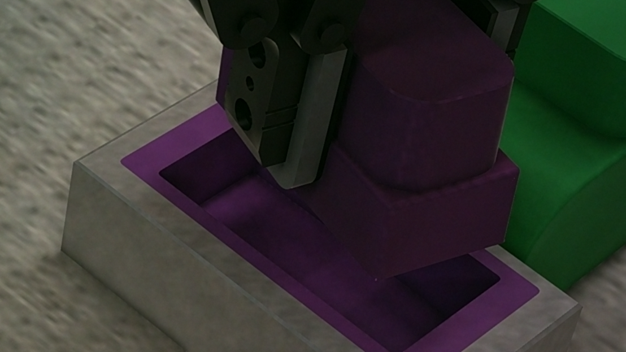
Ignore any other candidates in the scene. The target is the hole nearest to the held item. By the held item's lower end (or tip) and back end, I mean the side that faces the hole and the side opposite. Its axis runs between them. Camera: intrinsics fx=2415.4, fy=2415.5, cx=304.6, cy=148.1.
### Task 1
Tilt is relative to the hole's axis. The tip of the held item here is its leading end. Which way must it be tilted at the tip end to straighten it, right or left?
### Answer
left

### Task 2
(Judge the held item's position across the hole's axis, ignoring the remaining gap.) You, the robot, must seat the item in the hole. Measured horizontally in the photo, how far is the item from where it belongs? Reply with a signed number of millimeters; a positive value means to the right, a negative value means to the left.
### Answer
+2.6 mm

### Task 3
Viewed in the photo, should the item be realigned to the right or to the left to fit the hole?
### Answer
Left

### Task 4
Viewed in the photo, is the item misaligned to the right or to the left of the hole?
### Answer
Right

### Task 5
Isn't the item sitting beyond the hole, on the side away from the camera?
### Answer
Yes

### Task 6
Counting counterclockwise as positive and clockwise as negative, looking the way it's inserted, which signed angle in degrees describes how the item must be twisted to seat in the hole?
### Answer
17°

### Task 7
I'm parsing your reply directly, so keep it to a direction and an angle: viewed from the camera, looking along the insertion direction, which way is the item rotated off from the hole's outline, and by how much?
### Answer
clockwise 17°

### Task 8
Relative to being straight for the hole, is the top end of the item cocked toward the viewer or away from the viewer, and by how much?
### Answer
Away from the viewer, 4°

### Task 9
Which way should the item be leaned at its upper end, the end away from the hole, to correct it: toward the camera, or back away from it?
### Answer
Toward the camera

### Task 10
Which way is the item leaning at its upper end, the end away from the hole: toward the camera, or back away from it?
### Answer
Back away from it
